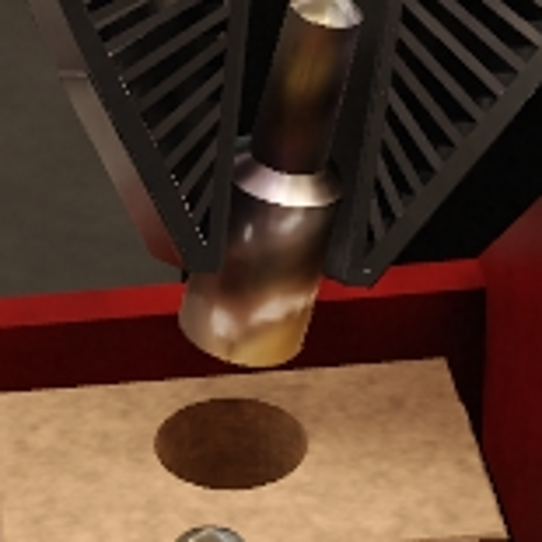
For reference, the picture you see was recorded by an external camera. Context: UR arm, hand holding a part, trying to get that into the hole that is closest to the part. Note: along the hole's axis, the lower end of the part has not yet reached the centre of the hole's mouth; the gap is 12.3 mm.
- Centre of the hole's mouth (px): [231, 443]
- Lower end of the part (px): [240, 328]
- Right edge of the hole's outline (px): [308, 442]
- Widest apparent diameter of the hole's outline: 153 px
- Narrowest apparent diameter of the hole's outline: 93 px
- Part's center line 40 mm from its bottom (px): [322, 22]
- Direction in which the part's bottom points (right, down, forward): [-0.19, 0.74, 0.64]
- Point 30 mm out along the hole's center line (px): [230, 227]
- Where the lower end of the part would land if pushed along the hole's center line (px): [240, 412]
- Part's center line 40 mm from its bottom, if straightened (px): [241, 18]
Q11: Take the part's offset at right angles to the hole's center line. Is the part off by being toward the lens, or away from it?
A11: Away from the lens, 6.1 mm.
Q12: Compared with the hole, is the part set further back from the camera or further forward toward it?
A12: Further back
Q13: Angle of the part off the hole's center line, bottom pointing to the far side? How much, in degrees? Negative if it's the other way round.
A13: -1
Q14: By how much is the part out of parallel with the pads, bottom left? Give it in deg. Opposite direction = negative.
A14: 1
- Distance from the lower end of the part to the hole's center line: 6.2 mm
